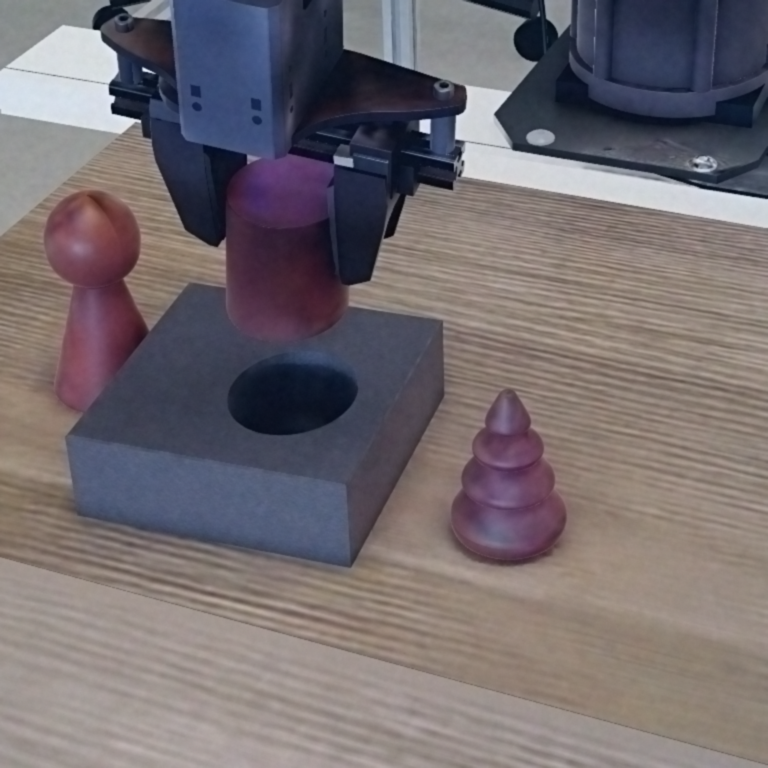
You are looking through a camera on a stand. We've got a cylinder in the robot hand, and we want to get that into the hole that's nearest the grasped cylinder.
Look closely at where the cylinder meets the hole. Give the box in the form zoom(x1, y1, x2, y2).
zoom(40, 120, 450, 530)
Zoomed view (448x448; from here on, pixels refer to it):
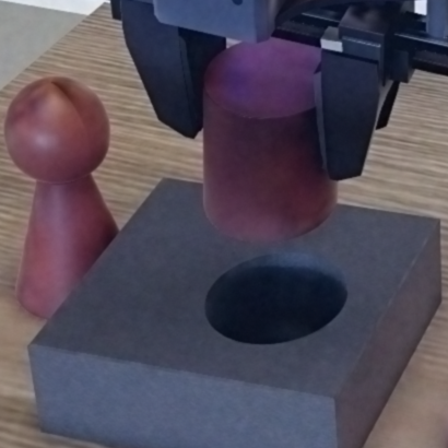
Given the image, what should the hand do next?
Swing the cylinder's back end 5 degrees to the left and 3 degrees further from the camera, pivoting on its lower end. Shift the cylinder 5.0 mm further from the camera. Then slide it straight in.
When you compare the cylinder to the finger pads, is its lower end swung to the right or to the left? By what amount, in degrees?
0 degrees
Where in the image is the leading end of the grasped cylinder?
[271, 199]
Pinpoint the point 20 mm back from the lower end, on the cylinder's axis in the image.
[272, 137]
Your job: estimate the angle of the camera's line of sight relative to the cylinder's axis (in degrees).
55 degrees
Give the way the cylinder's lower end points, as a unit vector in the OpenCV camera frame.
[-0.05, 0.79, 0.60]
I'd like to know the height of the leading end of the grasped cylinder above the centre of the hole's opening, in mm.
35.4 mm
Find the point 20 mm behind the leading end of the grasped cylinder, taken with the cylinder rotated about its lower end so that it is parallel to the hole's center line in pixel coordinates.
[266, 135]
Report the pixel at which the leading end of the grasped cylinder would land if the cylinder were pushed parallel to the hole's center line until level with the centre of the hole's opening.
[279, 306]
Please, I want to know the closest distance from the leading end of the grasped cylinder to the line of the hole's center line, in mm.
5.0 mm
